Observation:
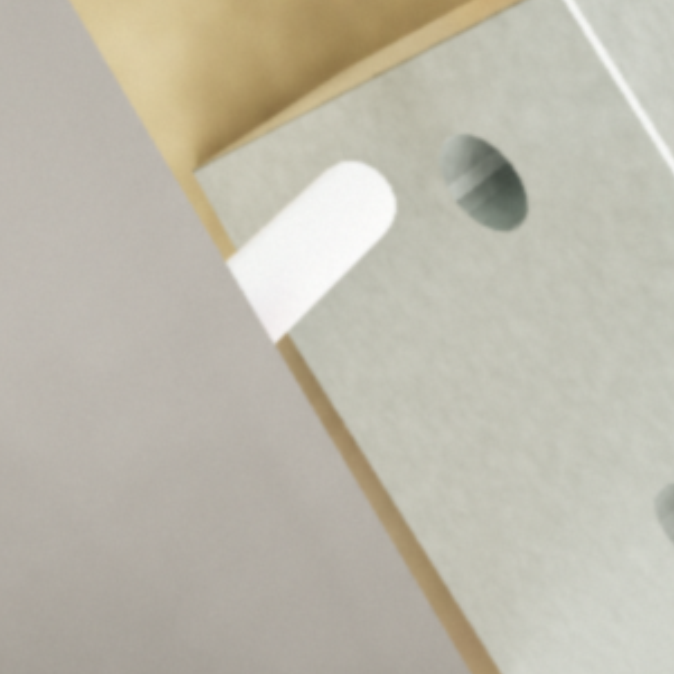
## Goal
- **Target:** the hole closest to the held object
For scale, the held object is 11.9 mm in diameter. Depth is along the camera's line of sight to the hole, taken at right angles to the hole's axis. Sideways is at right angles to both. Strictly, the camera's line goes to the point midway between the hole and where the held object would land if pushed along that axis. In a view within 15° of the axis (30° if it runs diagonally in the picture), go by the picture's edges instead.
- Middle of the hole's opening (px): (482, 183)
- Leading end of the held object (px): (364, 193)
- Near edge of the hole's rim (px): (511, 163)
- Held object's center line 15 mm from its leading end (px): (309, 245)
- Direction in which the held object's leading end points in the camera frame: [0.59, -0.42, 0.69]
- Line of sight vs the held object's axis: 43°
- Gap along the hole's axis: 16.8 mm
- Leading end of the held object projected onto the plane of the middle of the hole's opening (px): (441, 136)
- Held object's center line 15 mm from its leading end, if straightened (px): (289, 246)

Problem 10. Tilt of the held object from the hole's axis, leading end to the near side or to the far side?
Far side

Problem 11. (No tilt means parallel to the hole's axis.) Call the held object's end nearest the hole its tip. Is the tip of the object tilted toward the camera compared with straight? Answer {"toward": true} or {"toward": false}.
{"toward": false}
